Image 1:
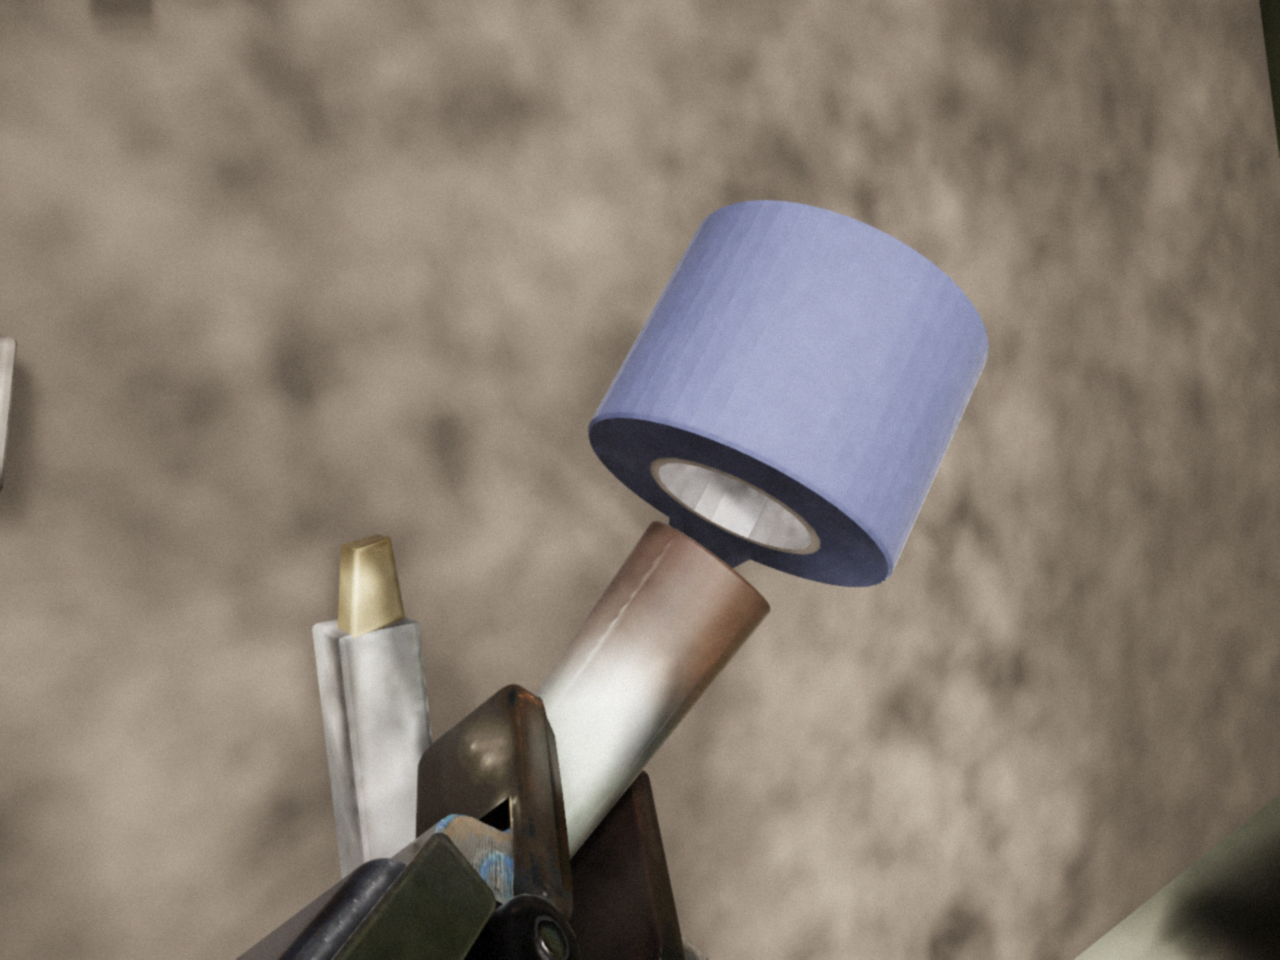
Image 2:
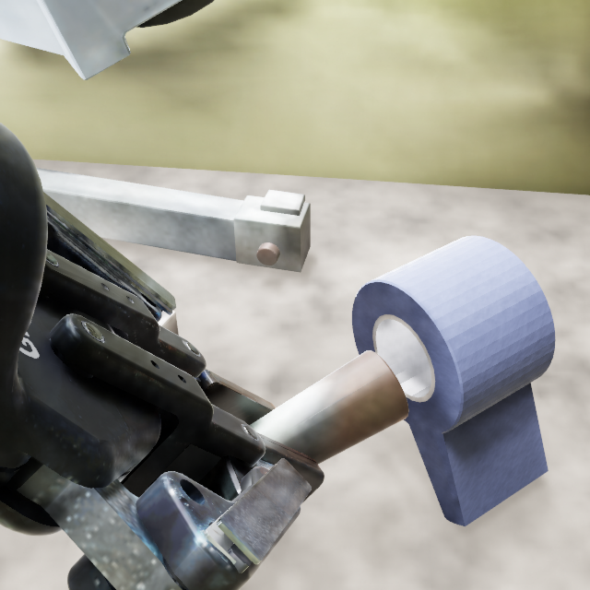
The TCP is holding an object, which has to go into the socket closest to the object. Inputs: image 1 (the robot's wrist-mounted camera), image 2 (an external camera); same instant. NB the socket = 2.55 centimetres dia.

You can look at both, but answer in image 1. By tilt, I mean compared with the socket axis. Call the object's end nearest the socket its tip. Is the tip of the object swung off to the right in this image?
Yes.
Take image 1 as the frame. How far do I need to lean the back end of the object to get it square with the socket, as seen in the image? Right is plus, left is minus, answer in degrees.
10°
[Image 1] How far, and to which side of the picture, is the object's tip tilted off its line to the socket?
10° to the right
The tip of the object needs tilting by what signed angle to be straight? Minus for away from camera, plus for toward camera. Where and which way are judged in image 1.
-6°
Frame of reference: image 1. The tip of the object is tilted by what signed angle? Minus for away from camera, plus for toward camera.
+6°
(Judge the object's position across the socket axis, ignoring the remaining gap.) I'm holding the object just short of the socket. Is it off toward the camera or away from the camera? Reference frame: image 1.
It's off away from the camera.
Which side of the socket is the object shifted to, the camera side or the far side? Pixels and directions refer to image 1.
The far side, 4 mm.
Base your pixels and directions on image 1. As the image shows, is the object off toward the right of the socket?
Yes
